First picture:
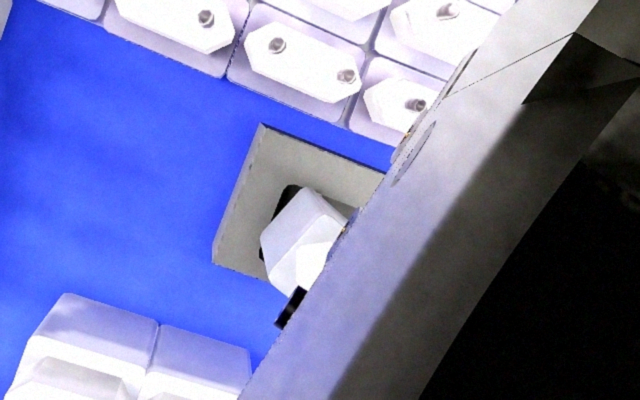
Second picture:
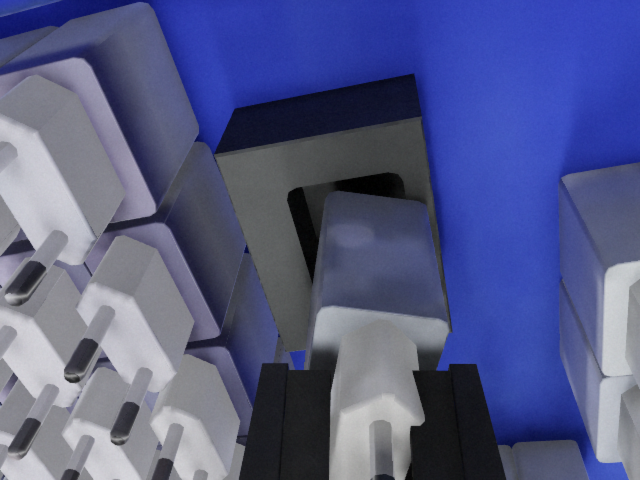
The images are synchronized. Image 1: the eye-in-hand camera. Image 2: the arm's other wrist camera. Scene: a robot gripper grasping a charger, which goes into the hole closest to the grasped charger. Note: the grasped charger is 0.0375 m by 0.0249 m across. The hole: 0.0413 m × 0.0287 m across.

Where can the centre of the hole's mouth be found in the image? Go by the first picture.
[326, 241]

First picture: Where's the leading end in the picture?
[321, 245]

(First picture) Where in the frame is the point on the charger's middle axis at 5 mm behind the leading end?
[324, 249]

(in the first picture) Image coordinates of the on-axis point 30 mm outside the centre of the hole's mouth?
[342, 265]

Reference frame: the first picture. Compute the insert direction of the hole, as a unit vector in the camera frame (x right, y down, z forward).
[-0.15, -0.18, 0.97]

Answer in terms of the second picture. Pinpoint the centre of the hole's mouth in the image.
[357, 248]

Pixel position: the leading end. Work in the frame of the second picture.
[365, 256]

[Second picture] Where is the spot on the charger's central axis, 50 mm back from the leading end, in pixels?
[369, 414]

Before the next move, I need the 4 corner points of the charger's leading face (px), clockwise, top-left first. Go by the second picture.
[326, 187], [429, 200], [399, 316], [309, 305]

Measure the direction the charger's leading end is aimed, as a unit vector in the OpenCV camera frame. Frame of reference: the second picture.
[0.05, -0.57, 0.82]

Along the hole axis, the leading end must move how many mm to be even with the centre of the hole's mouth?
1.9 mm

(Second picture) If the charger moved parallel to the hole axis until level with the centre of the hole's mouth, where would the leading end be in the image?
[365, 252]

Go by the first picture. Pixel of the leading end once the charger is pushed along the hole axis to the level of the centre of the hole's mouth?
[321, 244]

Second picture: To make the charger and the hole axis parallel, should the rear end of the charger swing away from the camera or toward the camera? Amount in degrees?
0 degrees

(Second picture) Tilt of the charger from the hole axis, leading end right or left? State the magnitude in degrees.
left, 1 degree

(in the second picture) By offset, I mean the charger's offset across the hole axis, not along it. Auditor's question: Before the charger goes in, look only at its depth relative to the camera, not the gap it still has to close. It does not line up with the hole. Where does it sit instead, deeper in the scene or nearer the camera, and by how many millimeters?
Deeper in the scene, 1.1 mm

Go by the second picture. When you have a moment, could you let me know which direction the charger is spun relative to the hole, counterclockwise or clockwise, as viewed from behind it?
Clockwise

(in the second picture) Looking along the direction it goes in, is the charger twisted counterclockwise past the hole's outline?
No.
